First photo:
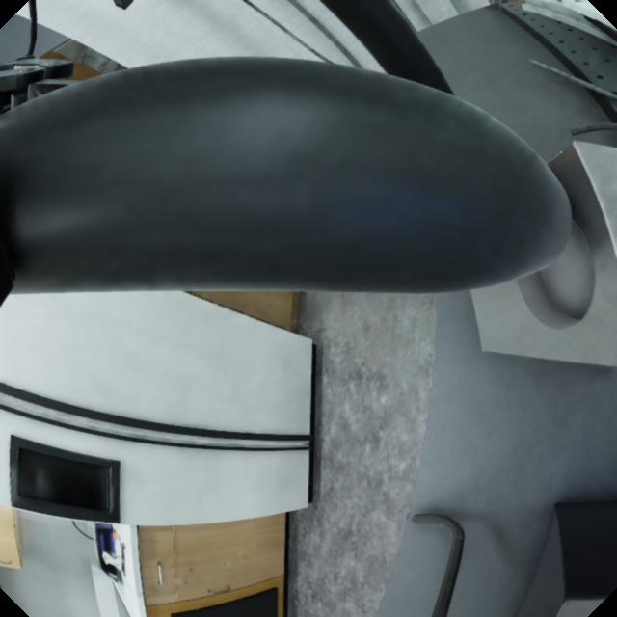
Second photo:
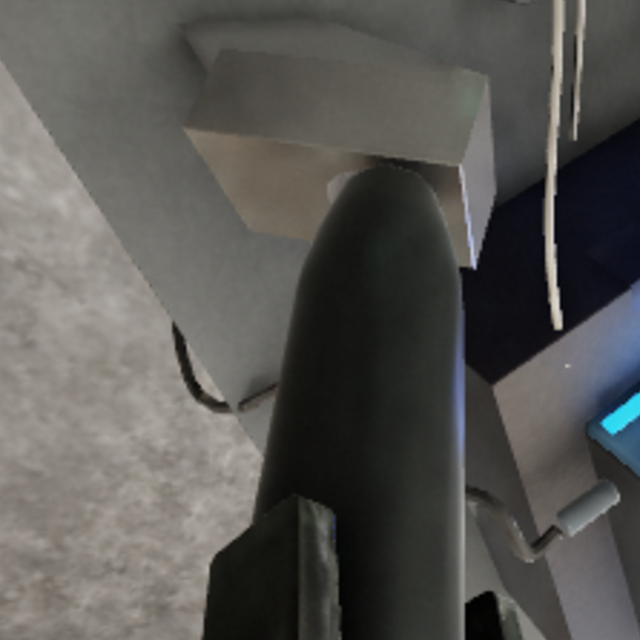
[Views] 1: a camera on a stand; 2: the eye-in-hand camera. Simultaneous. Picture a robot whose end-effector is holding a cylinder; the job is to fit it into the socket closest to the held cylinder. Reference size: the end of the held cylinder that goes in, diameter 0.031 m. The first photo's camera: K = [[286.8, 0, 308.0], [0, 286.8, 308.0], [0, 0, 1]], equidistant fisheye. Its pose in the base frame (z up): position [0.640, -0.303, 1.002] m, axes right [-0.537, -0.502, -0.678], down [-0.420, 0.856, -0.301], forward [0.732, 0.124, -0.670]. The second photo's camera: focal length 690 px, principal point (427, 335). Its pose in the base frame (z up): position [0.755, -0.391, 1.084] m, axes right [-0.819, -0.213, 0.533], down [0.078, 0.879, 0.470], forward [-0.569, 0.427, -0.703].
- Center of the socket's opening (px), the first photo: (548, 268)
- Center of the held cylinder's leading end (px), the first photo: (534, 220)
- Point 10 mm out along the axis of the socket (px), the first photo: (523, 274)
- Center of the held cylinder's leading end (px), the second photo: (388, 199)
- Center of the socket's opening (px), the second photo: (384, 208)
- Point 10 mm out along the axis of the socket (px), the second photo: (374, 238)
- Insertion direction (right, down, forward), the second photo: [0.26, -0.89, 0.37]
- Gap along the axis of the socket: 5 mm
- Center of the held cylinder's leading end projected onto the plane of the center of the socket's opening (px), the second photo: (393, 185)
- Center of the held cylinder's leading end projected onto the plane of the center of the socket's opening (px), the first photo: (546, 219)
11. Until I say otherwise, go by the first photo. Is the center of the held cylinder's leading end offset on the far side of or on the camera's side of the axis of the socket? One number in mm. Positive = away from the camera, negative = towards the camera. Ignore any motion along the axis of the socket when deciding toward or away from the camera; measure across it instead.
-3
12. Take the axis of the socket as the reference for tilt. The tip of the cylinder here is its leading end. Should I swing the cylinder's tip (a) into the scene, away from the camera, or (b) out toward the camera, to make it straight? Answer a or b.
b
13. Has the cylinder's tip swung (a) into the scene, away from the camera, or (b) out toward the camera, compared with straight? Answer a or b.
a
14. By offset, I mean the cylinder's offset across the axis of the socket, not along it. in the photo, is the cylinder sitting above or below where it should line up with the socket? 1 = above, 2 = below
1
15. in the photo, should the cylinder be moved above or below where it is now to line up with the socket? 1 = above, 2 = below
2
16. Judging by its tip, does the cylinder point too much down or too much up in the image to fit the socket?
down
